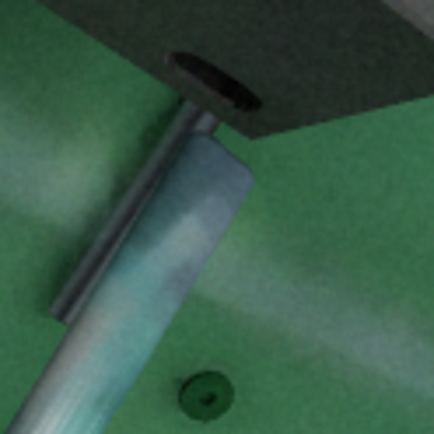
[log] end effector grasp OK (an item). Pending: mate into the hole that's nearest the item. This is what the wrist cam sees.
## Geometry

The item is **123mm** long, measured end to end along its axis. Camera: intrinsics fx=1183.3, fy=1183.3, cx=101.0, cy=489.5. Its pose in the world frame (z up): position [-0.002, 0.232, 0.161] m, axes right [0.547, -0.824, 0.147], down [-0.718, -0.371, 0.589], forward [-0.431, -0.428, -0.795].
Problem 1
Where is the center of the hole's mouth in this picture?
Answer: (213, 82)

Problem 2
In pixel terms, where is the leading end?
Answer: (224, 153)

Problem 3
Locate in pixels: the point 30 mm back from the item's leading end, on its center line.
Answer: (74, 398)

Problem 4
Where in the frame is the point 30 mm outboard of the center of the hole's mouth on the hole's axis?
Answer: (99, 346)

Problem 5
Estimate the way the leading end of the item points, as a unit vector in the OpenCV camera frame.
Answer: [0.52, -0.85, 0.04]

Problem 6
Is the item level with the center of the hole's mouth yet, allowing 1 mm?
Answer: No

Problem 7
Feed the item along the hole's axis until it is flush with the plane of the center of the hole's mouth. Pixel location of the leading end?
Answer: (247, 99)

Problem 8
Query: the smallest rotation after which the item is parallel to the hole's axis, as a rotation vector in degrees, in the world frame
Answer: [4, 3, 6]

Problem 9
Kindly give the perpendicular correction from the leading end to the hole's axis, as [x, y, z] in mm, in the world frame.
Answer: [-0.5, 3.9, -0.9]

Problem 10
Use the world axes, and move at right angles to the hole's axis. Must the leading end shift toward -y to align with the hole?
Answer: No

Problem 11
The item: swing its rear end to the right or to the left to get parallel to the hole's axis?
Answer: Right

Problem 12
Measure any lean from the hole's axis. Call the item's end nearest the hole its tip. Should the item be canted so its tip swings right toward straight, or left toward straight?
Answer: Left
